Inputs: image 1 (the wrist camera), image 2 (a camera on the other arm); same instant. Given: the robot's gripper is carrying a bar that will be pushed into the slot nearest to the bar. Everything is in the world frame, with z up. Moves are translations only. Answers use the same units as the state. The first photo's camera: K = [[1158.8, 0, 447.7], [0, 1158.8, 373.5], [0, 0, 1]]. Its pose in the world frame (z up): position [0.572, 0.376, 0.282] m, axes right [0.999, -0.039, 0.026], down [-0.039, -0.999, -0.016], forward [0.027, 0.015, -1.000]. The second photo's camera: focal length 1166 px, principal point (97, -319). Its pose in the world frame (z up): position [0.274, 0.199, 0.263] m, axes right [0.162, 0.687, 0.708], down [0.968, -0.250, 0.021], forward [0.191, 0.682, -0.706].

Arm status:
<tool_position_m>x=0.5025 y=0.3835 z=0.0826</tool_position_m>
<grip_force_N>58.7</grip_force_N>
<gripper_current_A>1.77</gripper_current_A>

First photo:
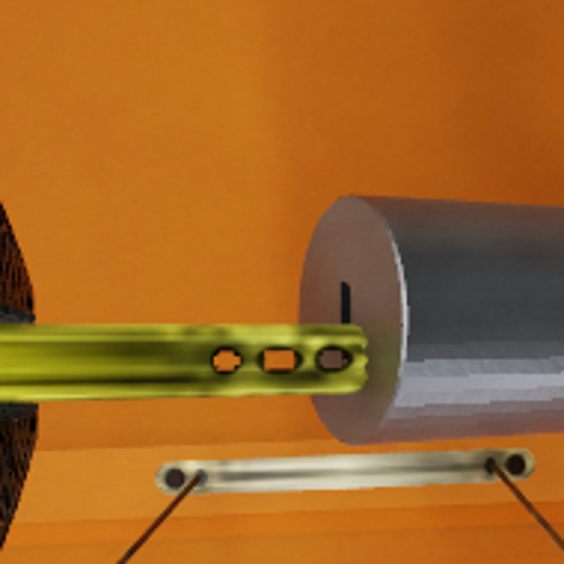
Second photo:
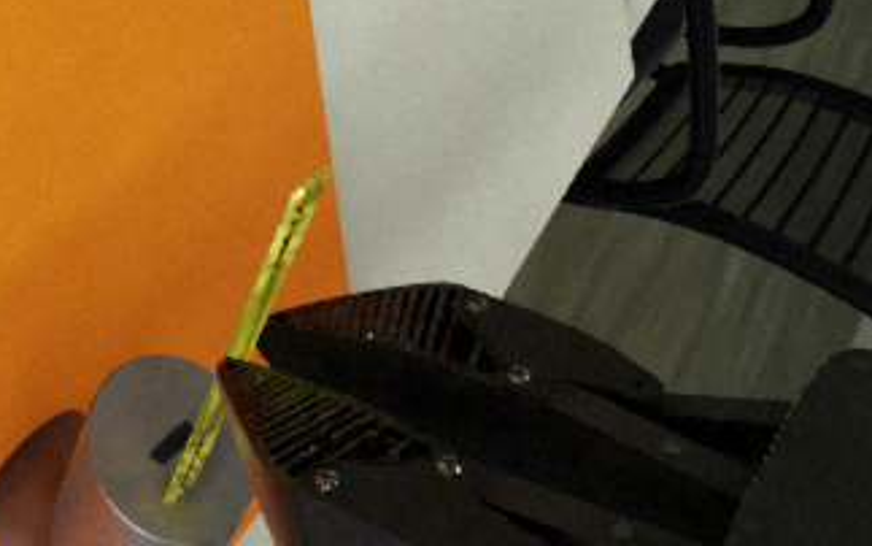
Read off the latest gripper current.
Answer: 1.77 A
